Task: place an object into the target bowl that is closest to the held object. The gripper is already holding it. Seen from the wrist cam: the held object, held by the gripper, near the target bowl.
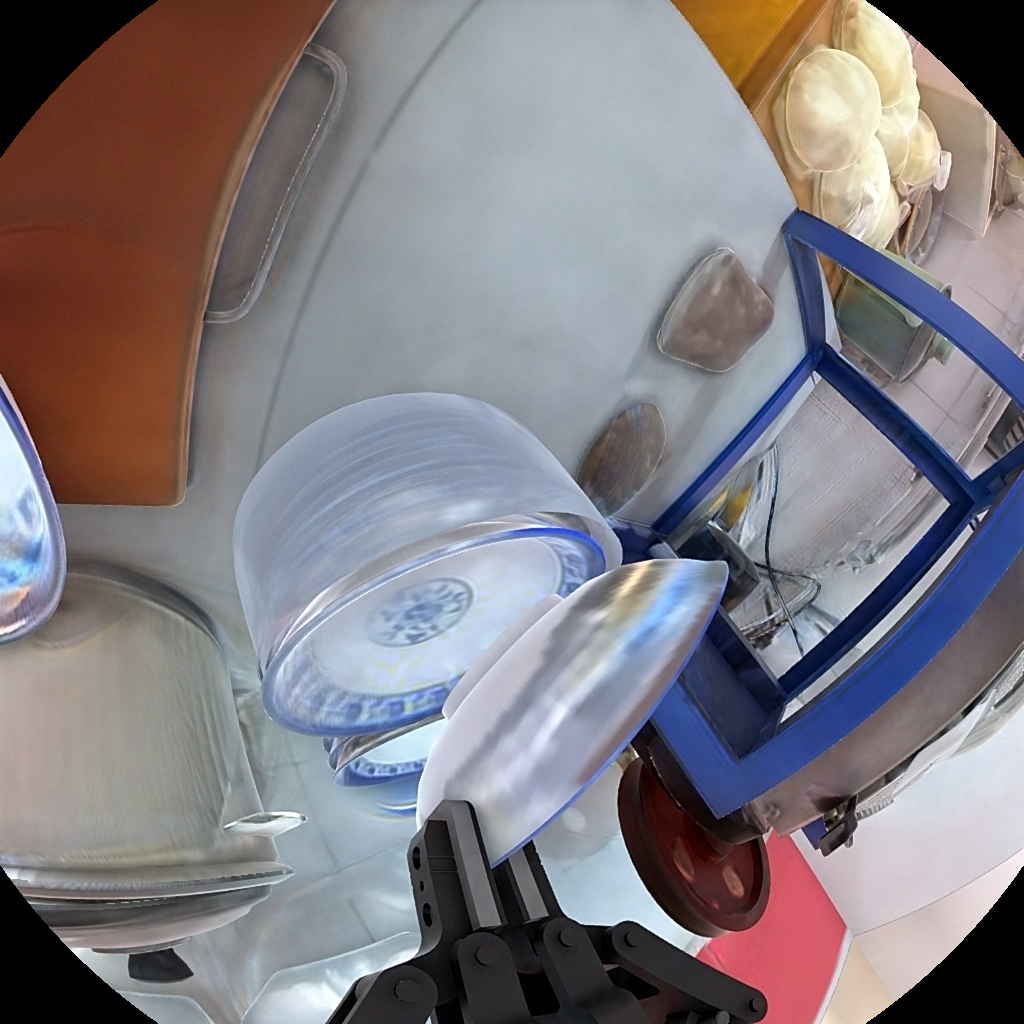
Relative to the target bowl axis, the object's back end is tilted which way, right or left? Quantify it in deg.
18 deg right

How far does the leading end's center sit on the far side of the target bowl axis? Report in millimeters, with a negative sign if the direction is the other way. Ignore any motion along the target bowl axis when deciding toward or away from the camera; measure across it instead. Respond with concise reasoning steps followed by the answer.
Leading end at (502, 656), target bowl at (449, 660)
Gap along the axis ≈ 17.3 mm
Pushed straight in, it lands at (484, 624)
Its miss has a component of 16.5 px towards the camera
Scale that way ≈ 0.79 px/mm
Offset = 16.5 / 0.79 = 20.9 mm
Answer: -20.9

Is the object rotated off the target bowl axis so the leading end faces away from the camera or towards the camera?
Towards

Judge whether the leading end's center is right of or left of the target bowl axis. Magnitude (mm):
22.3 mm right

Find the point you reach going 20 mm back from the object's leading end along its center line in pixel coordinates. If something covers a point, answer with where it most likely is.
(536, 687)

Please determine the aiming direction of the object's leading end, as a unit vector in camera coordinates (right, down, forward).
[-0.73, -0.58, 0.36]

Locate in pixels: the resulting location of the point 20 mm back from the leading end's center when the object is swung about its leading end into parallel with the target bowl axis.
(524, 695)
